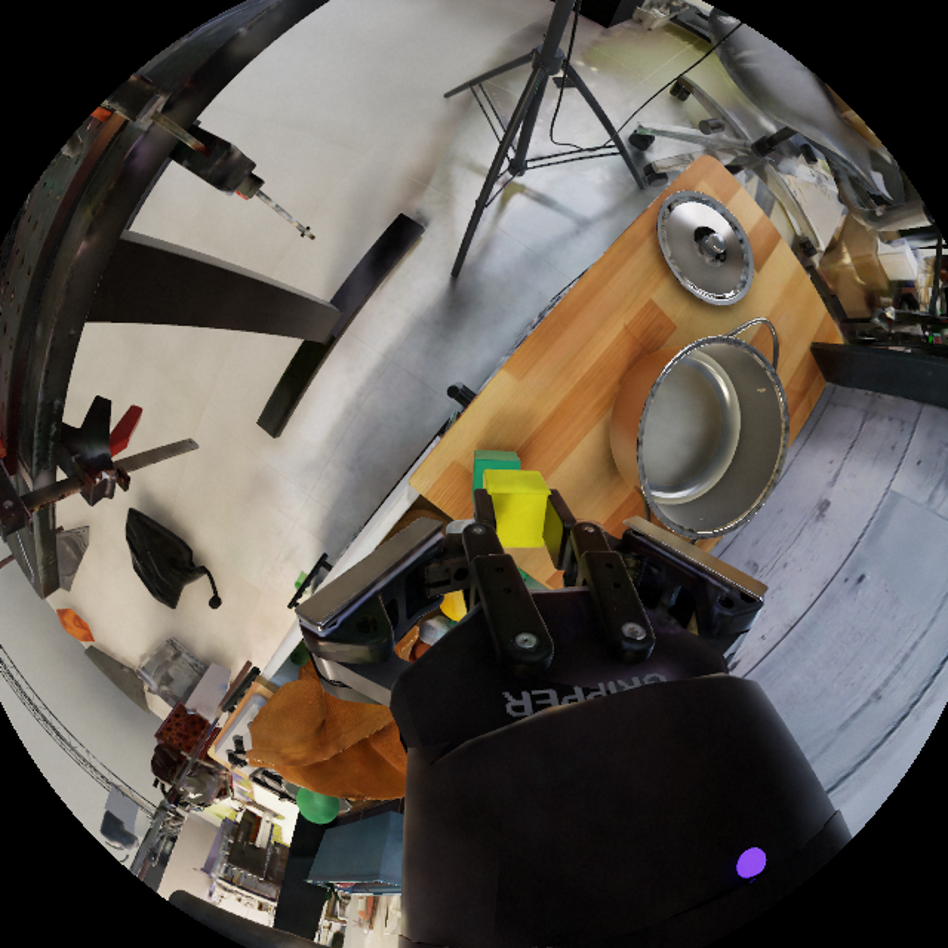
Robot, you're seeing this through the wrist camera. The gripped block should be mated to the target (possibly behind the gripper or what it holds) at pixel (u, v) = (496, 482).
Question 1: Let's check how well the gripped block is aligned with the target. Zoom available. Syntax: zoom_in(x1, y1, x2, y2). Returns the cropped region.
zoom_in(420, 410, 570, 560)
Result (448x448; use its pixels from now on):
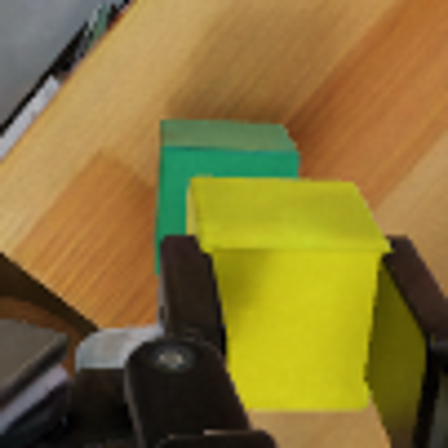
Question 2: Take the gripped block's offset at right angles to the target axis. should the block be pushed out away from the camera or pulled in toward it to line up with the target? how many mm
pushed out away from the camera, 3 mm
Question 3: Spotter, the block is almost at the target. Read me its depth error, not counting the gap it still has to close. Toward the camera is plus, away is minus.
+3 mm
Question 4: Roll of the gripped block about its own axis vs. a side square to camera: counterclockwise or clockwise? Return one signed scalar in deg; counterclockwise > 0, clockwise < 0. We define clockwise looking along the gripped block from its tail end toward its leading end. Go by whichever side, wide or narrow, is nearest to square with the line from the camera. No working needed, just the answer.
-20
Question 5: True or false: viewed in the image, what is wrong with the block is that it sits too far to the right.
True
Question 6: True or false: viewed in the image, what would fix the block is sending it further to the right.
False
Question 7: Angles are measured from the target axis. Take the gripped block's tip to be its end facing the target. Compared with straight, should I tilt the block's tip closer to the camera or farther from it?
Farther from the camera.
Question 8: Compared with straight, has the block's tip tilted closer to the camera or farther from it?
Closer to the camera.
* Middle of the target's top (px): (226, 217)
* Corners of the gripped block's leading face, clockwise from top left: (188, 174), (355, 179), (336, 327), (179, 324)
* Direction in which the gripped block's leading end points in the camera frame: [-0.04, -0.36, 0.93]
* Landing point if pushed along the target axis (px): (248, 197)
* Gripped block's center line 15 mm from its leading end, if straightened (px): (275, 283)
